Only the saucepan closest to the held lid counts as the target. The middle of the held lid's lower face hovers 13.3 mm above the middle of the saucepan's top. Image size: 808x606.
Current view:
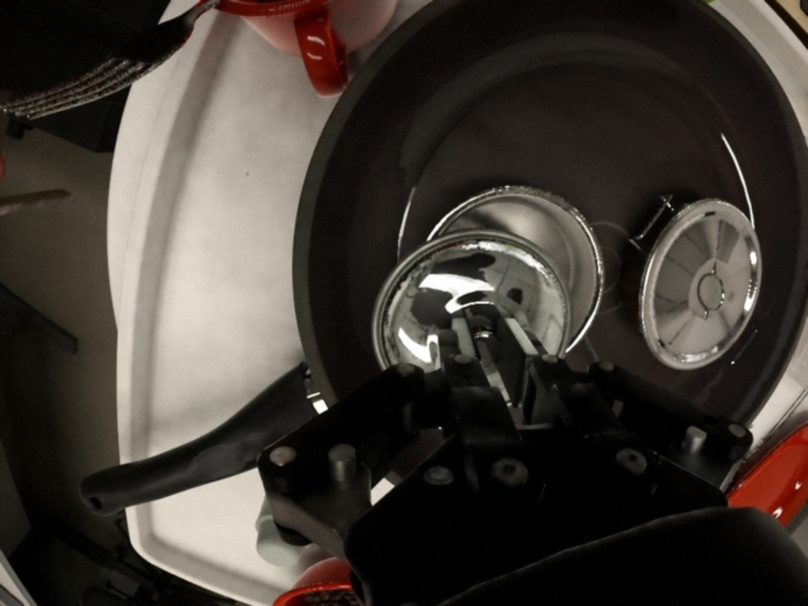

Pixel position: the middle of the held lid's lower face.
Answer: (475, 330)
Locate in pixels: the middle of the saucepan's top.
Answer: (515, 288)
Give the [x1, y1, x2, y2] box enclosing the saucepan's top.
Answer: [413, 186, 604, 378]
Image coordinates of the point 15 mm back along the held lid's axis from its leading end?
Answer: (481, 344)
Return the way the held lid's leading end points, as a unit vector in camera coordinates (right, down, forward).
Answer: [0.00, -0.35, 0.94]
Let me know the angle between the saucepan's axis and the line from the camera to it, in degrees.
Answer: 23
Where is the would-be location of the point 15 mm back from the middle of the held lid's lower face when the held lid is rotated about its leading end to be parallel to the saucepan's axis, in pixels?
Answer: (481, 343)
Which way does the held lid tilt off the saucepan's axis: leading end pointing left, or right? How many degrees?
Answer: 0 degrees
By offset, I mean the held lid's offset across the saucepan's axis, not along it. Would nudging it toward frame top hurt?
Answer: No
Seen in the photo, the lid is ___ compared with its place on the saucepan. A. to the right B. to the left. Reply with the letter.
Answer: B
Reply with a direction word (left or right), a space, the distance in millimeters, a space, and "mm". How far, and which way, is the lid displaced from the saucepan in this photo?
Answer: left 21 mm
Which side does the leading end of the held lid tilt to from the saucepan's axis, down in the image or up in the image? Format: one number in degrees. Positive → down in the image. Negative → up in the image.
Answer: -2
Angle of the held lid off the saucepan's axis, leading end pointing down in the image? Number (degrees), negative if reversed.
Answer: -2
